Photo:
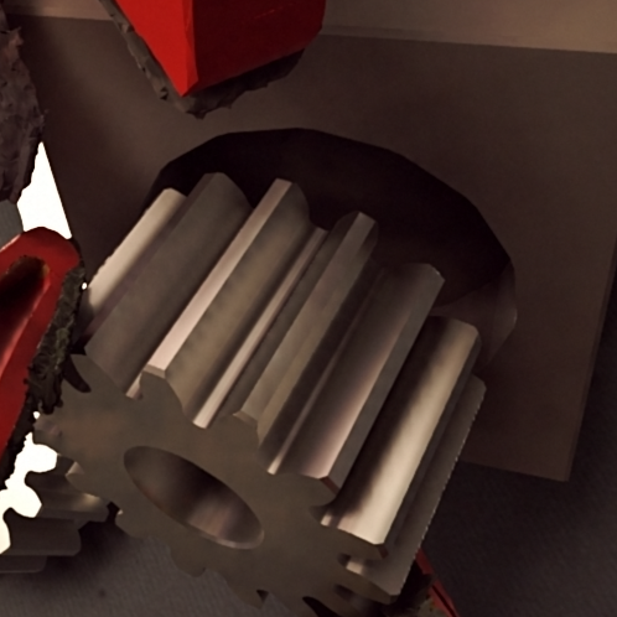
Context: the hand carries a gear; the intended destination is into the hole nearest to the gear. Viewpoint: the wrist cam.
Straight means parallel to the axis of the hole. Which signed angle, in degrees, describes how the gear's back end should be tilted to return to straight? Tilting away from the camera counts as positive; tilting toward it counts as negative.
-4.9°
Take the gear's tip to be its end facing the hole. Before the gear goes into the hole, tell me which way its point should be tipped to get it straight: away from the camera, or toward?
Away
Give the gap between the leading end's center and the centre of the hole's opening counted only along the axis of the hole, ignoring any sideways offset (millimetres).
6
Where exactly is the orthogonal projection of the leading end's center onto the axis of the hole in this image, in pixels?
(304, 317)
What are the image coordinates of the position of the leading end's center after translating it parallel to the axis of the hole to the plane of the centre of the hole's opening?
(314, 276)
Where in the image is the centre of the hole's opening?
(316, 279)
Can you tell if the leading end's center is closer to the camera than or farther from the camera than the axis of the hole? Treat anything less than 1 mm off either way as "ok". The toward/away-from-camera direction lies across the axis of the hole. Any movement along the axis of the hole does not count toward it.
ok
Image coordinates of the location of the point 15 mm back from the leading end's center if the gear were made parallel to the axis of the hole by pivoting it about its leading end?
(266, 423)
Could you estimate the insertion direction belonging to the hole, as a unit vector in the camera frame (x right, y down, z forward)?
[0.33, -0.67, 0.66]
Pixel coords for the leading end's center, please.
(302, 314)
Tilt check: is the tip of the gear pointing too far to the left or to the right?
right
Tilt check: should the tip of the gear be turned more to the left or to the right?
left
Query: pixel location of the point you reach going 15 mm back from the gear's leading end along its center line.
(240, 417)
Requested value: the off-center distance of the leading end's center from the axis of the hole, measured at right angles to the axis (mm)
0
